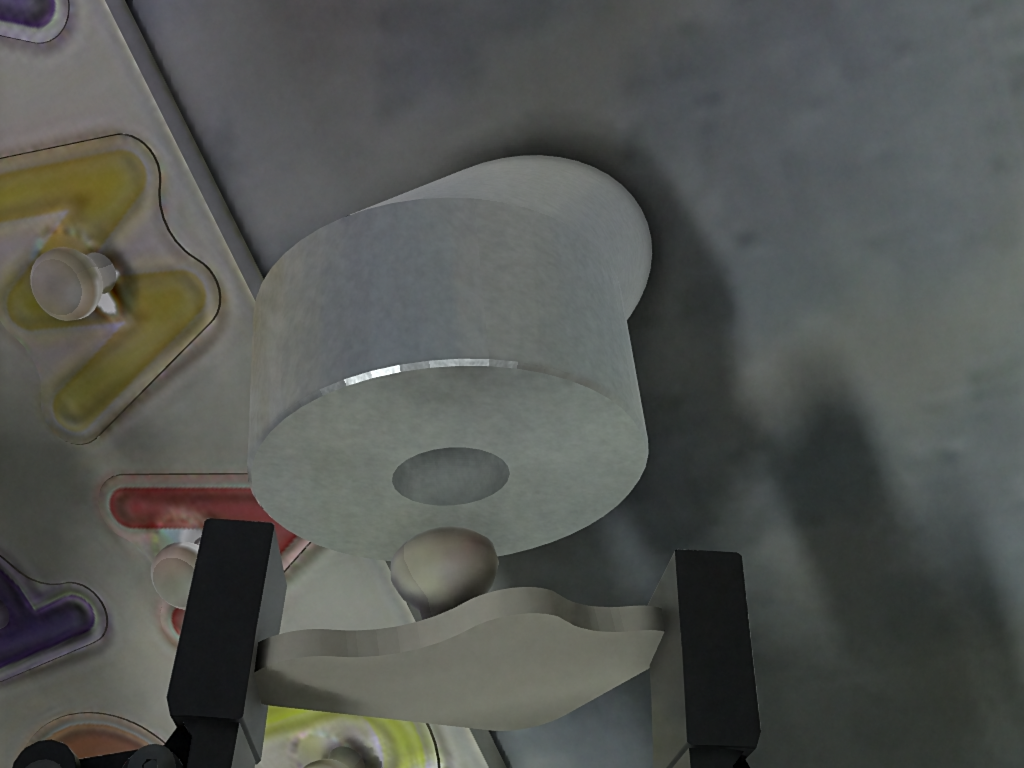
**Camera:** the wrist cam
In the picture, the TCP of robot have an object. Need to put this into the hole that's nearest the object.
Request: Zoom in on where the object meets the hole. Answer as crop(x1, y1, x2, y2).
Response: crop(220, 260, 670, 710)
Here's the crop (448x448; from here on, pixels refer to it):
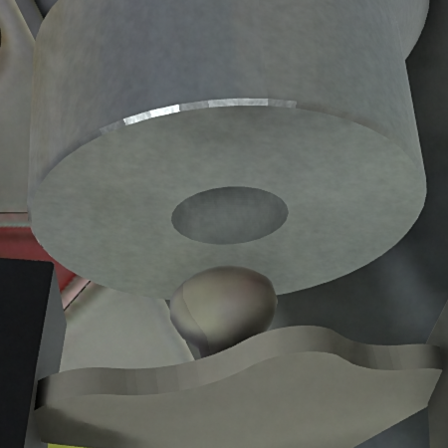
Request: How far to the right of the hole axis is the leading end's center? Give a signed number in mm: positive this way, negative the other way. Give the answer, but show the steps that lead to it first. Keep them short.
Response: Leading end at (218,278), hole at (230,216)
Gap along the axis ≈ 12.7 mm
Pushed straight in, it lands at (213,186)
Its miss has a component of 14.7 px to the left
Scale that way ≈ 7.93 px/mm
Offset = 14.7 / 7.93 = 1.9 mm
Answer: -1.9
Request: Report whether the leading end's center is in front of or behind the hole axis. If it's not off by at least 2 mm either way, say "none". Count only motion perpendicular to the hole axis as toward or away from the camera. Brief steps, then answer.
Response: Leading end at (218,278), hole at (230,216)
Gap along the axis ≈ 12.7 mm
Pushed straight in, it lands at (213,186)
Its miss has a component of 31.5 px toward the viewer
Scale that way ≈ 3.98 px/mm
Offset = 31.5 / 3.98 = 7.9 mm
Answer: In front
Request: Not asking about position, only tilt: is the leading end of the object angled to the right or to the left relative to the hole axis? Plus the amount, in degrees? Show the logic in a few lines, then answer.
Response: Leading end at (218,278)
10 mm back along its center line: (232,356)
If it were straight, that would be at (223,358)
The difference has a component of 8.4 px to the right
At about 8.89 px/mm, that's 8.4 / 8.89 = 0.9 mm
Its back end leans asin(0.9 / 10) = 5° that way, so its leading end points to the left
Answer: 5° left
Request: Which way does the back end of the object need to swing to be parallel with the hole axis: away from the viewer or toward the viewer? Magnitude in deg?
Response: 1° away
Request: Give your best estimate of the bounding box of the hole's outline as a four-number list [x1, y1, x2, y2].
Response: [171, 186, 288, 244]
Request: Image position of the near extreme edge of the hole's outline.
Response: (228,186)
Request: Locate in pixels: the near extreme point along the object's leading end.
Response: (217,256)
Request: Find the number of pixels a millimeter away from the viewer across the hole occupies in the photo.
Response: 3.8
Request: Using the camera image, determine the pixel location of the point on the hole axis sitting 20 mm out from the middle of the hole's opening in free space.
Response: (240,362)
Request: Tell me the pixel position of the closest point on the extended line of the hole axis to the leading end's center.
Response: (236,306)
